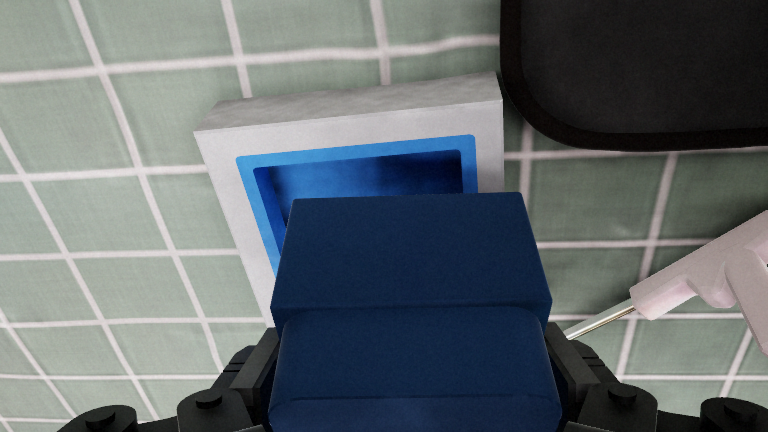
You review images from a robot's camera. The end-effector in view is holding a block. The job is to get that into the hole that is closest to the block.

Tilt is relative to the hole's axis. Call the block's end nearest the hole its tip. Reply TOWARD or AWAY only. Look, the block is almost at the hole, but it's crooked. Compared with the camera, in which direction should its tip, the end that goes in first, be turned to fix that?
AWAY
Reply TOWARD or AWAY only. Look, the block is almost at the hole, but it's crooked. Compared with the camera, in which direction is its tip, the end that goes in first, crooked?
TOWARD
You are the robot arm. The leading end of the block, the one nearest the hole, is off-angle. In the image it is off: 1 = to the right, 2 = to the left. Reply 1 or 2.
2
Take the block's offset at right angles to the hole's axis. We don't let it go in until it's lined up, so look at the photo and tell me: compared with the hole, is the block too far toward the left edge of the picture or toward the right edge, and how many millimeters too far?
Toward the right edge, 13.3 mm
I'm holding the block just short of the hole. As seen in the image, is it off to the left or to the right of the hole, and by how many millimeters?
To the right, 13.3 mm
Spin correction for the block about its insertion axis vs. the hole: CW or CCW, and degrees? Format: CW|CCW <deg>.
CCW 5.8
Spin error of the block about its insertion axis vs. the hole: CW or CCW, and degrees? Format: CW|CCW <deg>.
CW 5.8
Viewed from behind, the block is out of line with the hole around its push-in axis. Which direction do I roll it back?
Counterclockwise
